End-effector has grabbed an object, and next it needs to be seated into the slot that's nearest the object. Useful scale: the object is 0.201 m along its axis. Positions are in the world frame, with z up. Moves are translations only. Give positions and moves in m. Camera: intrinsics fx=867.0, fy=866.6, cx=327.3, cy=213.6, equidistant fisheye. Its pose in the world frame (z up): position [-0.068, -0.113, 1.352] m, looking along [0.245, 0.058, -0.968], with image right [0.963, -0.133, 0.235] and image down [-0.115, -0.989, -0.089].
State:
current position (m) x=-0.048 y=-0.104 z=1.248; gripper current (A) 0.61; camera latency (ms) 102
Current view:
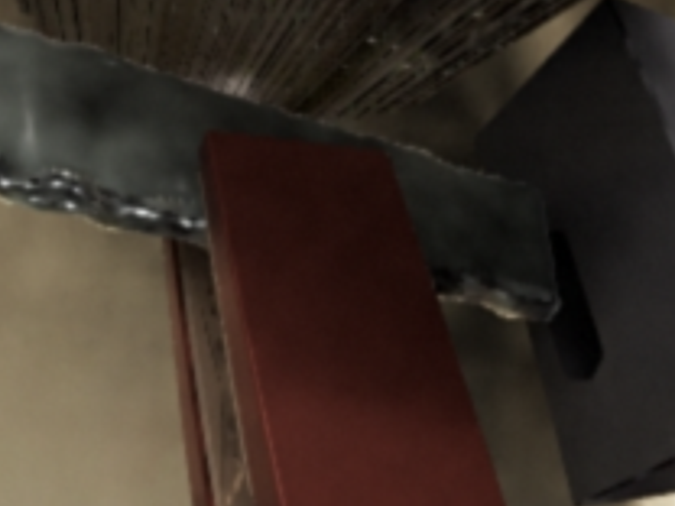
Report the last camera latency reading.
102 ms
